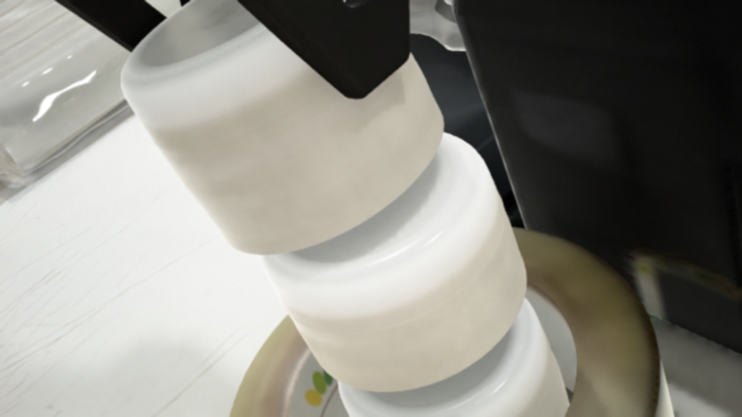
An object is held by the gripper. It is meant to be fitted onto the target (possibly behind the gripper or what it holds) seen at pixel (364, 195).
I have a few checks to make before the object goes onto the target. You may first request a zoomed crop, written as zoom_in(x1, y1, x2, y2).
zoom_in(150, 0, 560, 410)
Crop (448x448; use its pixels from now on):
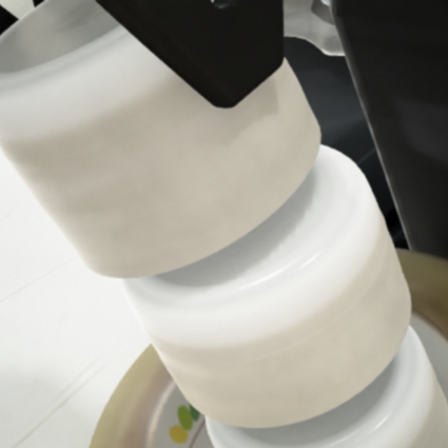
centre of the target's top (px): (234, 213)
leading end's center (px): (194, 182)
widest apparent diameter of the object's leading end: 274 px
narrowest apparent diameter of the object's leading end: 125 px
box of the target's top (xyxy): [118, 137, 358, 306]
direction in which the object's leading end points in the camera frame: [0.43, 0.74, 0.52]
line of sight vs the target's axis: 57°
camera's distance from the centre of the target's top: 16.4 cm
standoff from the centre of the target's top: 6.2 mm
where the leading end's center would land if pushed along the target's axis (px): (206, 206)
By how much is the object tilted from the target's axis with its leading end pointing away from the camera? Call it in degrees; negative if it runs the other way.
-3
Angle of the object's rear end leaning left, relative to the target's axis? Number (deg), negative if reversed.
4
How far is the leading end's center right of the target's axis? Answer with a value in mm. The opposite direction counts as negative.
-4.4
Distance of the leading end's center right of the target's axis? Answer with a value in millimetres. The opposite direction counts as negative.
-4.4
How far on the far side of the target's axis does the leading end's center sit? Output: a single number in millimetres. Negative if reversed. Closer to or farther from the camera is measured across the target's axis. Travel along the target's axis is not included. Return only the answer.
6.9
